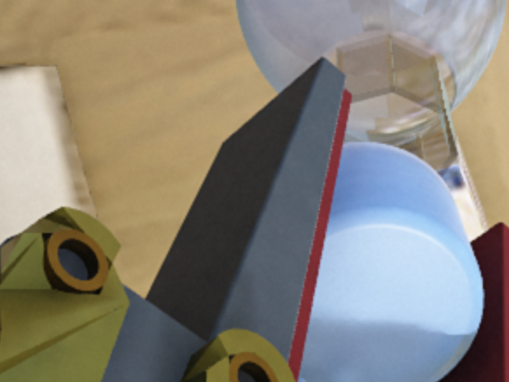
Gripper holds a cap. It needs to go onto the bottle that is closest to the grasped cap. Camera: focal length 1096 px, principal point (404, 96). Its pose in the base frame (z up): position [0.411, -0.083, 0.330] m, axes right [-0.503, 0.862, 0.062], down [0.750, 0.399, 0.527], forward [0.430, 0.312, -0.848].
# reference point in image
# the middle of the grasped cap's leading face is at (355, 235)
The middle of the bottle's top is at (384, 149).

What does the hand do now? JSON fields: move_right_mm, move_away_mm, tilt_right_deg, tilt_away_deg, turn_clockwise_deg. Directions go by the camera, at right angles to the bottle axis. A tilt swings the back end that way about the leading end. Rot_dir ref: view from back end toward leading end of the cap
{"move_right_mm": 5.6, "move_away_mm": 5.3, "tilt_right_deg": -5, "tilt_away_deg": 10, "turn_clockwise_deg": 0}
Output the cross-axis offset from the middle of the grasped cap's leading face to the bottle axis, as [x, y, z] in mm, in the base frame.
[1.5, 7.5, 0.0]
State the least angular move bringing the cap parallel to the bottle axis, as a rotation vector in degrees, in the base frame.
[-1, 11, 0]
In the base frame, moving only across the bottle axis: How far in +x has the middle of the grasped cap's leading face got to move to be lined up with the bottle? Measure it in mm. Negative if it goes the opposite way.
2
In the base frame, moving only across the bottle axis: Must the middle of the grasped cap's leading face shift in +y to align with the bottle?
yes
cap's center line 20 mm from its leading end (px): (370, 306)
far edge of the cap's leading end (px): (363, 324)
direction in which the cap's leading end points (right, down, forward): [-0.14, -0.36, 0.92]
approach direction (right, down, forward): [-0.06, -0.53, 0.85]
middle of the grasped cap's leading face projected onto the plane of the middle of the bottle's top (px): (351, 126)
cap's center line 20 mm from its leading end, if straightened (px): (359, 328)
